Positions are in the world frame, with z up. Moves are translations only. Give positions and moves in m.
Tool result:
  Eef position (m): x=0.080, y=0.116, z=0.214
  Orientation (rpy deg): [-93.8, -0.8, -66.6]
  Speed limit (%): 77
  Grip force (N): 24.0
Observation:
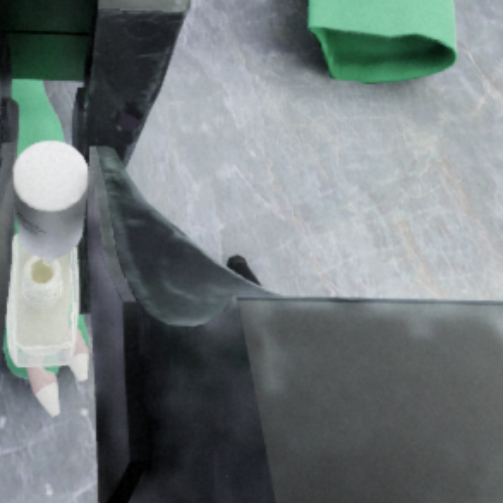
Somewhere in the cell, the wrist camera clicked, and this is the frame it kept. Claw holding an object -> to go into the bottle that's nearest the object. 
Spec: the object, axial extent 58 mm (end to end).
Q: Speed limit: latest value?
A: 77%

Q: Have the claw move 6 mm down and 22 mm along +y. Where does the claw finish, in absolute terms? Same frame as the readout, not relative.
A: x=0.080, y=0.138, z=0.208
